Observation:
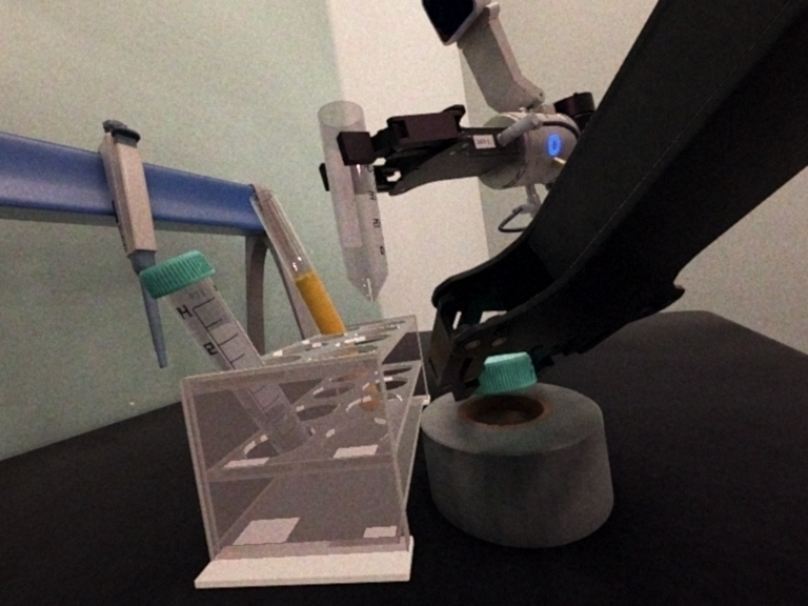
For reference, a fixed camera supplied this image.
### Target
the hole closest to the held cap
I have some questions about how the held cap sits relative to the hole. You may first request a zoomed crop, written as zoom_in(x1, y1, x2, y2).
zoom_in(430, 340, 580, 490)
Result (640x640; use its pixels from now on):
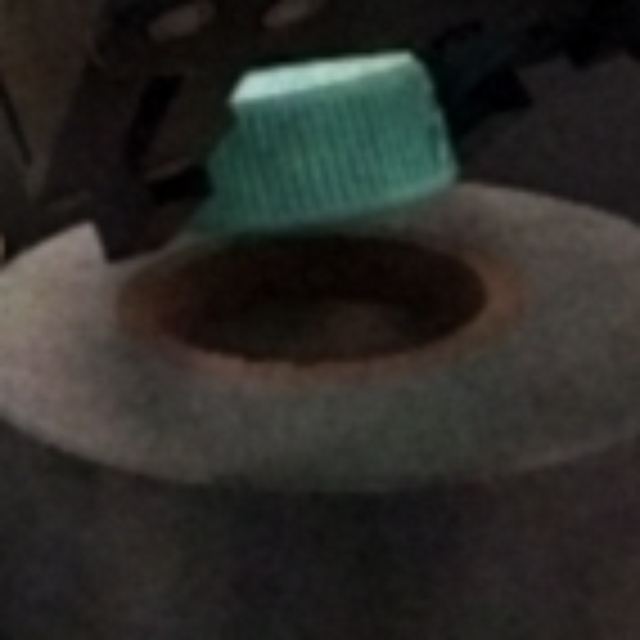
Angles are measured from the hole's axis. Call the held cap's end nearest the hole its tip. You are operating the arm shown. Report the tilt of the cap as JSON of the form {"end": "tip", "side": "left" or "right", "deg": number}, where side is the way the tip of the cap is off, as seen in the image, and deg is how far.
{"end": "tip", "side": "right", "deg": 5.3}
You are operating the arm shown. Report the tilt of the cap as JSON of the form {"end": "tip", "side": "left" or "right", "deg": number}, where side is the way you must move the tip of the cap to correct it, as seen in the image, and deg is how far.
{"end": "tip", "side": "left", "deg": 5.3}
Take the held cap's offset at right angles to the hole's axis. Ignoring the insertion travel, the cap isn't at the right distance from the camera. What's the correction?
Bring it closer to the camera.
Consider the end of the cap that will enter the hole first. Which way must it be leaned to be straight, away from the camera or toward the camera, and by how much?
Away from the camera, 8.8°
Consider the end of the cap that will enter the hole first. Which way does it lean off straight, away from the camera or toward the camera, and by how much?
Toward the camera, 8.8°
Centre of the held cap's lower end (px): (304, 197)
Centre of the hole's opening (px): (311, 292)
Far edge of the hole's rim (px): (303, 235)
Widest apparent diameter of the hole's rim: 338 px
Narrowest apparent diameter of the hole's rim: 130 px
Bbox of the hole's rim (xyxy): [149, 234, 487, 364]
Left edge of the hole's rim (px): (148, 300)
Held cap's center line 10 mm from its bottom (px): (283, 112)
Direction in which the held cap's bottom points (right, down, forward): [0.20, 0.97, -0.14]
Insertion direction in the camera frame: [0.16, 0.99, 0.03]
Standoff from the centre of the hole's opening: 5.9 mm
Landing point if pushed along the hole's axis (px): (311, 246)
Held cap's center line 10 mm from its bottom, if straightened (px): (291, 114)
